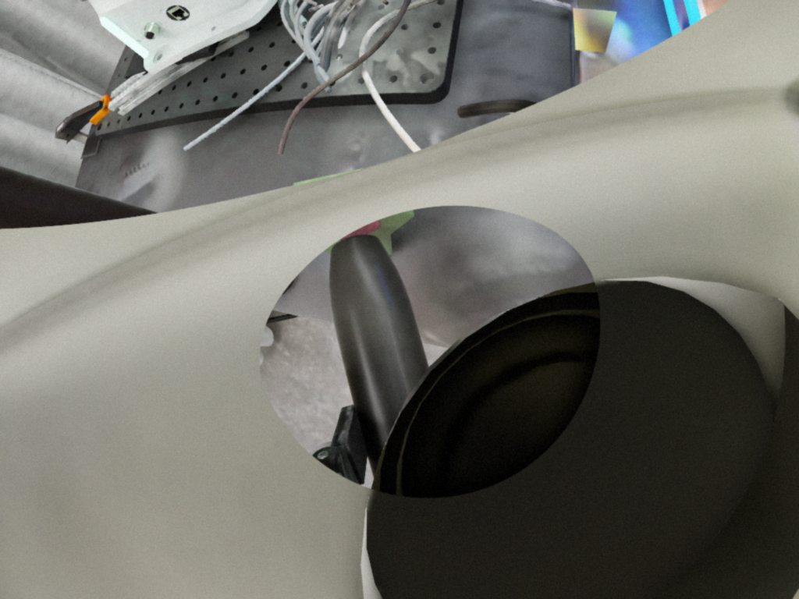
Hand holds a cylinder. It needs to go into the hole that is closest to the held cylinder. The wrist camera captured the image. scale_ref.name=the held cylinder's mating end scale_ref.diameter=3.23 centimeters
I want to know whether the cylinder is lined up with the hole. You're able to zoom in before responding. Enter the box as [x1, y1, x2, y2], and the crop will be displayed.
[230, 160, 500, 430]
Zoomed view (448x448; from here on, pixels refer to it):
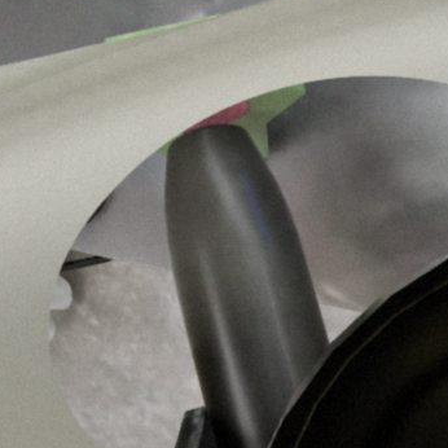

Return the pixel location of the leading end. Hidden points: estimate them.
(206, 138)

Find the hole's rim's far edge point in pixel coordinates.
(196, 130)

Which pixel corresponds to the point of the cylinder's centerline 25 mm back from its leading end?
(226, 216)

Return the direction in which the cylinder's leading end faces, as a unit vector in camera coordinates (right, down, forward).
[-0.26, -0.95, 0.19]

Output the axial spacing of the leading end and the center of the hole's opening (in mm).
7.6

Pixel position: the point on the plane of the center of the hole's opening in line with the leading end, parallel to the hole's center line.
(203, 115)

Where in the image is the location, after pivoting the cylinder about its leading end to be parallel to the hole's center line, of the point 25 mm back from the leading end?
(218, 218)

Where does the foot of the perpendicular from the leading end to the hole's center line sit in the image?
(197, 138)

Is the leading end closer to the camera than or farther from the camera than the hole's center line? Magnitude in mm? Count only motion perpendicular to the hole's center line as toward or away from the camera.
1.9 mm farther

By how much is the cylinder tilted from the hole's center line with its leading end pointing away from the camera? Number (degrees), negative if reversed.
4

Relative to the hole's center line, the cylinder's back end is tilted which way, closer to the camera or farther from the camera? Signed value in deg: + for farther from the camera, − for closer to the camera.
-4

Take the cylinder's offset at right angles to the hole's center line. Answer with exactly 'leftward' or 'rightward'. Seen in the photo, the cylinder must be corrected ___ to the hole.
leftward

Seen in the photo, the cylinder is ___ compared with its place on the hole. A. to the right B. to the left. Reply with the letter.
A

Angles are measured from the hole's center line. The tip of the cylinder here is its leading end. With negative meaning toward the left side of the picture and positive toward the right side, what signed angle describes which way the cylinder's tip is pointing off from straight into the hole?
-5°
